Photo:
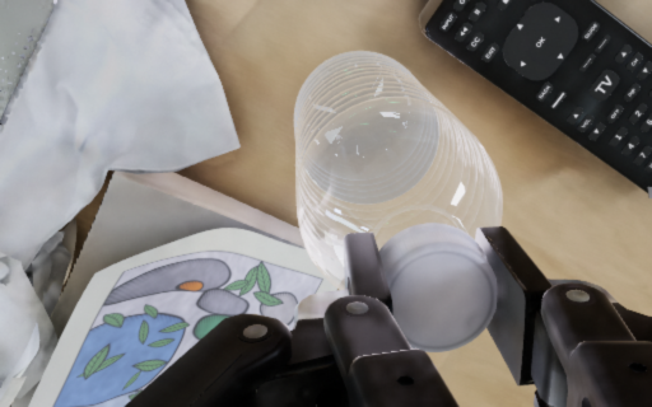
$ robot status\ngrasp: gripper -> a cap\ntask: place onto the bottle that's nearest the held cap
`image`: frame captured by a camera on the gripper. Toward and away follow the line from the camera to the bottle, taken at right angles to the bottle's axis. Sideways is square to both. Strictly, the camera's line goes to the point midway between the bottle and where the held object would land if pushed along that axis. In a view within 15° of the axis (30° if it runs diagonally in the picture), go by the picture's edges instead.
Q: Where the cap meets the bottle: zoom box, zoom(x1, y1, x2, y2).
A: zoom(290, 207, 490, 407)
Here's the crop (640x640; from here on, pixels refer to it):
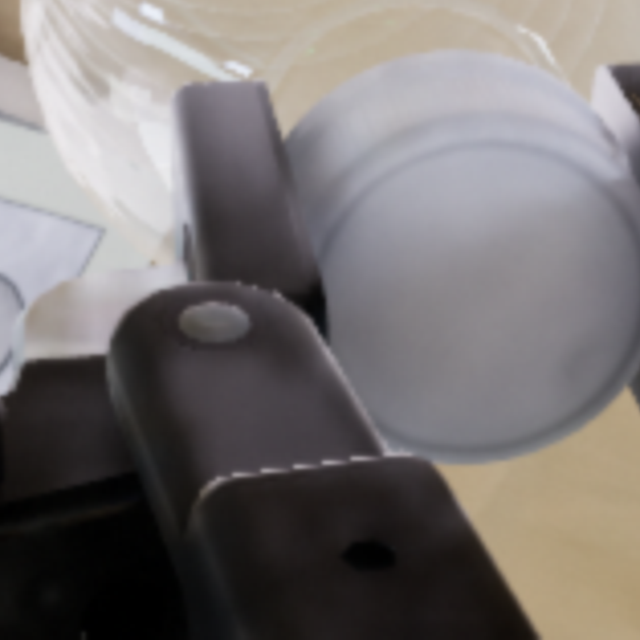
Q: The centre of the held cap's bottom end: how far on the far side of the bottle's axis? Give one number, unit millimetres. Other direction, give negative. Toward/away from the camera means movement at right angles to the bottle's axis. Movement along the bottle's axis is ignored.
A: -0.1
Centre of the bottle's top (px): (412, 159)
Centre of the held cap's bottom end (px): (443, 229)
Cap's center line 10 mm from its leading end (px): (470, 288)
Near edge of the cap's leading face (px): (372, 65)
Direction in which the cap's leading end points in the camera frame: [-0.05, -0.31, 0.95]
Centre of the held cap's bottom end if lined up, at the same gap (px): (443, 231)
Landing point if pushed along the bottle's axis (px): (412, 157)
